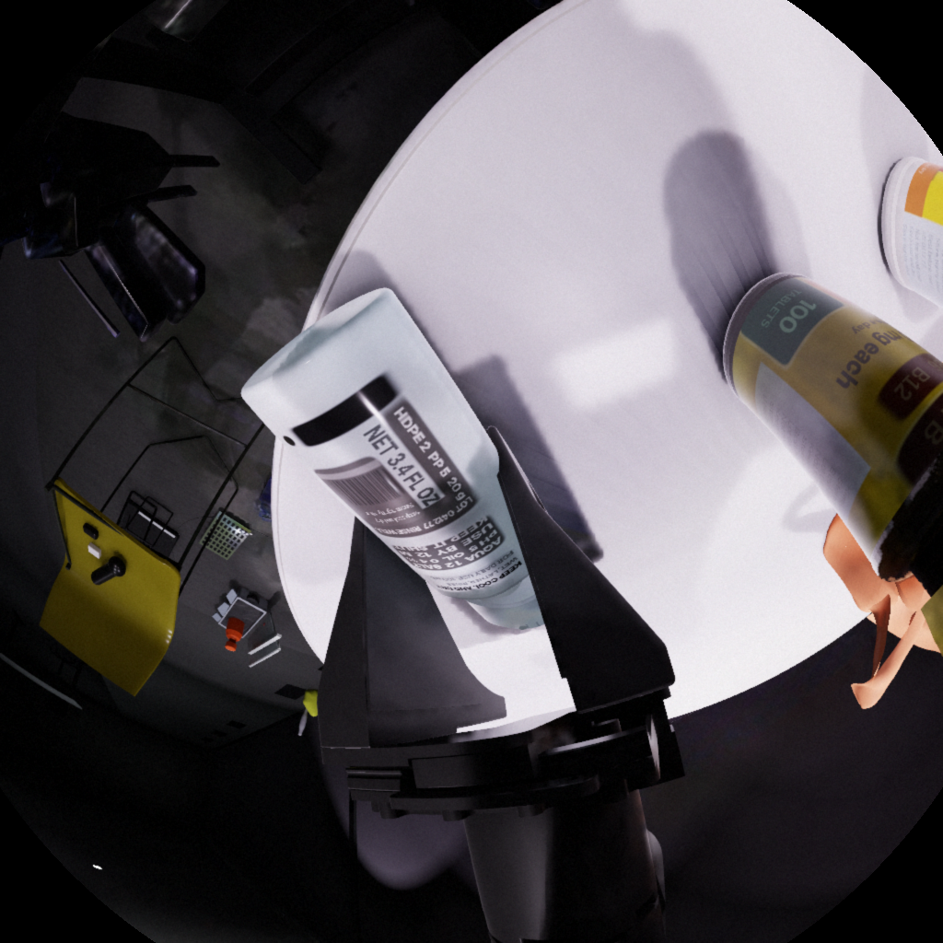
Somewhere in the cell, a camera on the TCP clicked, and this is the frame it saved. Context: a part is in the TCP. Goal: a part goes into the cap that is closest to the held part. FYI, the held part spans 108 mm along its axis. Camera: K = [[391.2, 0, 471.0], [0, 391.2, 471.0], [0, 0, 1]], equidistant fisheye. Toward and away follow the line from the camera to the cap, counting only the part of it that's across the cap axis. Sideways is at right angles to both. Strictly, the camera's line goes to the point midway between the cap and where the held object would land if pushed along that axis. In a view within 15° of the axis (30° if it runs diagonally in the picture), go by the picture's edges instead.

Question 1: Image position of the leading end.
(502, 576)
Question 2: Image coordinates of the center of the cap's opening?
(514, 571)
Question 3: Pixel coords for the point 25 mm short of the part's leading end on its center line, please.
(473, 542)
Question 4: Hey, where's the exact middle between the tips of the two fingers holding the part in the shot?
(434, 464)
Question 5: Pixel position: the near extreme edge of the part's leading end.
(514, 592)
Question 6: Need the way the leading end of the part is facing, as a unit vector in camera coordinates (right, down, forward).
[0.45, 0.64, 0.62]
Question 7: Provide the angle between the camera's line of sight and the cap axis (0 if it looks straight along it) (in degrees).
36.8°
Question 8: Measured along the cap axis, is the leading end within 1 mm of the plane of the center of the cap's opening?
Yes
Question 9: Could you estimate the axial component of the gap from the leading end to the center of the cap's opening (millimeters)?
0.4 mm
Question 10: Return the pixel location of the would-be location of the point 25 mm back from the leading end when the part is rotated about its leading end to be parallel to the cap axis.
(474, 541)
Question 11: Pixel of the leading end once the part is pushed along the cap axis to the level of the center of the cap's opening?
(502, 576)
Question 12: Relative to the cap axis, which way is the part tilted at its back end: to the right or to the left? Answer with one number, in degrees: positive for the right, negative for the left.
-1.6
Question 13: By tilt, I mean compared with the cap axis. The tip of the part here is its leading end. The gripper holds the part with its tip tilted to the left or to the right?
The tip is tilted to the right.
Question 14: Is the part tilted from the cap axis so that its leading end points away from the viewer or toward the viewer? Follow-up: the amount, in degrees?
Away, 0.7°
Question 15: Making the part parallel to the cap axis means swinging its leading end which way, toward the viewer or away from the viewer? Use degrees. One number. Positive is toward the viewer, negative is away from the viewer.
0.7
